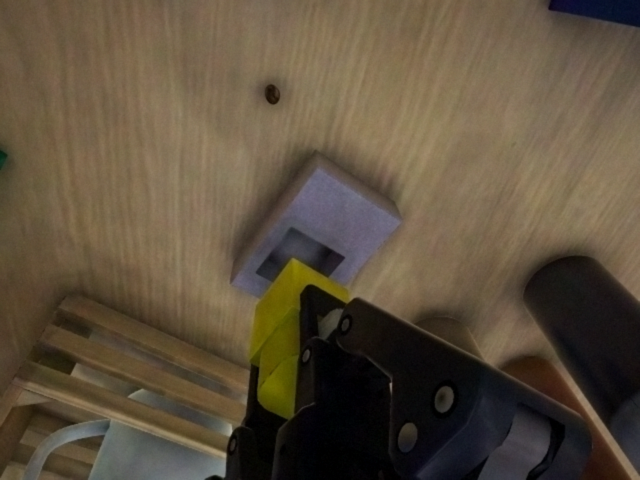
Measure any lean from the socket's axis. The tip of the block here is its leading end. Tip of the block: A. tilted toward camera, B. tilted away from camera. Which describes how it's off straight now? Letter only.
B

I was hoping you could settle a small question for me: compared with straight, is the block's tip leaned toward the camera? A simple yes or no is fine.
No

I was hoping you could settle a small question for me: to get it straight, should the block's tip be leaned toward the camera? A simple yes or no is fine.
Yes

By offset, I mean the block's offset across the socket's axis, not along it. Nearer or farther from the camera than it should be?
farther
